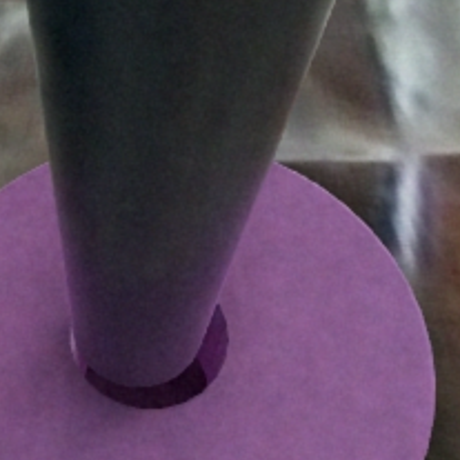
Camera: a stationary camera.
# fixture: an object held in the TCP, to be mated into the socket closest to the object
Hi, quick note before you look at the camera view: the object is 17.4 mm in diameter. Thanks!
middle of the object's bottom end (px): (136, 326)
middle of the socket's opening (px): (147, 333)
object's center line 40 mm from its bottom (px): (159, 115)
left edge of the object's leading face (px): (72, 322)
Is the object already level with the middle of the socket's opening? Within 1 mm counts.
no
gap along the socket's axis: 3.2 mm
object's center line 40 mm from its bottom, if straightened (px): (138, 116)
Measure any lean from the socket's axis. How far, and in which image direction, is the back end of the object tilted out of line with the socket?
2° to the right
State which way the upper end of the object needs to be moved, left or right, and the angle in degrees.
Left, 2 degrees
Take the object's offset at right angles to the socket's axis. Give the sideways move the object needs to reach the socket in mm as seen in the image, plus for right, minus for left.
+1.5 mm
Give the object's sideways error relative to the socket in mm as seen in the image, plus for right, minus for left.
-1.5 mm
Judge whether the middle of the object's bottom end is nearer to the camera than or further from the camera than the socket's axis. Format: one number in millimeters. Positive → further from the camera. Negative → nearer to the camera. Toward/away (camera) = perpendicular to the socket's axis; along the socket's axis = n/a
-0.3
